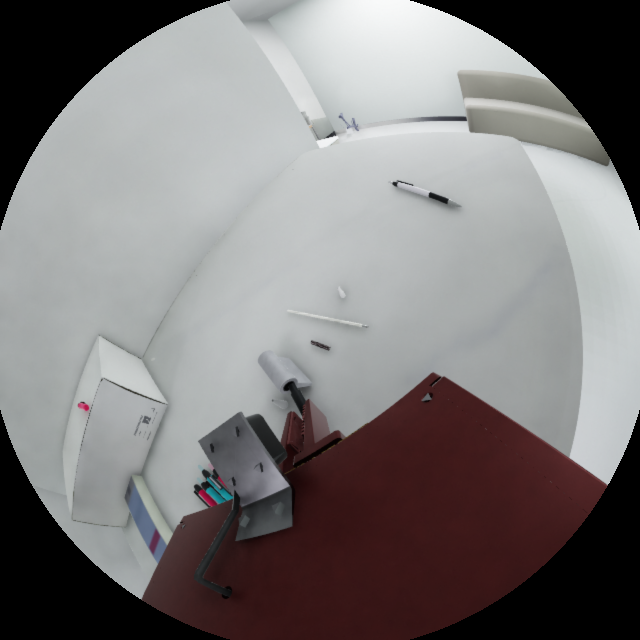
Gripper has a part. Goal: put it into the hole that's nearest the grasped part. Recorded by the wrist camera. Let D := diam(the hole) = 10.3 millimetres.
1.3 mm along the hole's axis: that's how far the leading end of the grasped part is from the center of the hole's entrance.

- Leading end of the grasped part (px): (291, 385)
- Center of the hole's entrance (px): (288, 386)
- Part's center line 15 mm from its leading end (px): (298, 398)
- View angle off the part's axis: 57.5°
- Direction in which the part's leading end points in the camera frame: [-0.47, -0.57, 0.67]
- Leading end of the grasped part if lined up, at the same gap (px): (289, 387)
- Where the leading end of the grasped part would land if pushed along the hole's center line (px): (290, 384)
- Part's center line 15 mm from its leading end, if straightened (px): (301, 396)
